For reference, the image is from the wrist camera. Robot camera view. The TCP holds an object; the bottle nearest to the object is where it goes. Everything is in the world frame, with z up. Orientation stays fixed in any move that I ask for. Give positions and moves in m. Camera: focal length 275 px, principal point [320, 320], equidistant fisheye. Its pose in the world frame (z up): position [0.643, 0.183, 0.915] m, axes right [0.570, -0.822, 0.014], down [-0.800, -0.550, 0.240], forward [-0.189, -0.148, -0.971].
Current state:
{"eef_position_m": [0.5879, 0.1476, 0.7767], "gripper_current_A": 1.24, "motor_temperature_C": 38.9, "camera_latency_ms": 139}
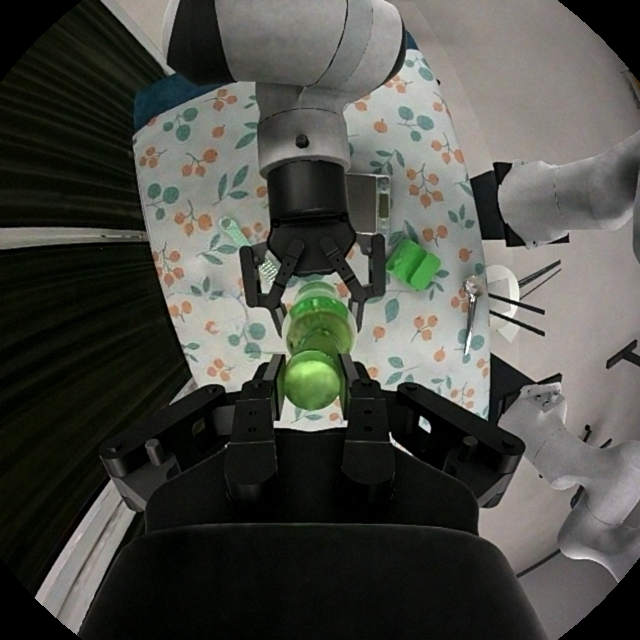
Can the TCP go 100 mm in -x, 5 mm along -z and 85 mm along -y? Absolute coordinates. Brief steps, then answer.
Now at [0.5879, 0.1476, 0.7767]
Move by [-0.1000, -0.0850, -0.0050]
x: 0.5879 - 0.1000 = 0.4879
y: 0.1476 - 0.0850 = 0.0626
z: 0.7767 - 0.0050 = 0.7717
Final answer: [0.4879, 0.0626, 0.7717]
